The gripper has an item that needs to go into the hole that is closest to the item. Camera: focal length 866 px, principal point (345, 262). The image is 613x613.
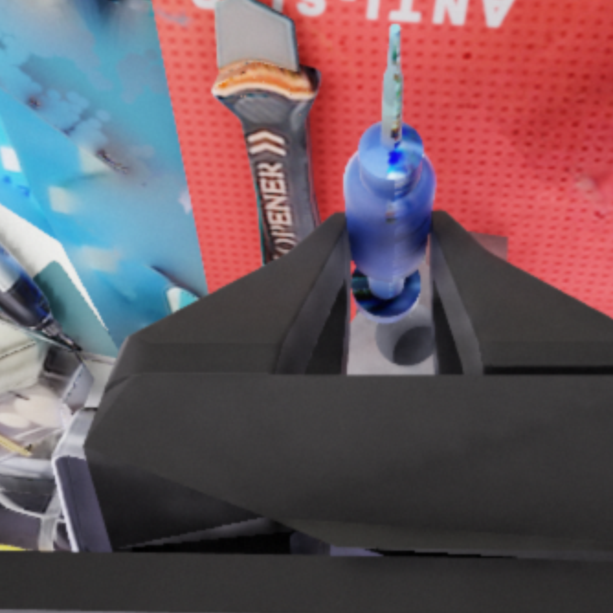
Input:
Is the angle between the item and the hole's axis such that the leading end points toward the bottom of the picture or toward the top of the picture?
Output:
up

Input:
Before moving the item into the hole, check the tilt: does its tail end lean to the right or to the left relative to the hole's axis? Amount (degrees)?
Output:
right, 13°

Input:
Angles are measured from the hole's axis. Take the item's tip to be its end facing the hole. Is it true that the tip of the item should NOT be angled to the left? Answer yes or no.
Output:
yes

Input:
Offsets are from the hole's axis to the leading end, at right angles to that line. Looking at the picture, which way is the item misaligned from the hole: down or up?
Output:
Up

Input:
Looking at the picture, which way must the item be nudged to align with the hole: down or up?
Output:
Down
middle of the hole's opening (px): (407, 333)
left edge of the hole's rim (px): (375, 335)
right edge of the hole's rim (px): (440, 331)
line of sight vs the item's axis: 15°
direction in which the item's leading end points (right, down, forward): [0.04, 0.30, 0.95]
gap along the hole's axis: 1.85 cm
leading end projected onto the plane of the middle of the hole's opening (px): (400, 313)
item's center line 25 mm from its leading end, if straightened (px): (361, 256)
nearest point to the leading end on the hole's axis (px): (392, 313)
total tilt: 13°
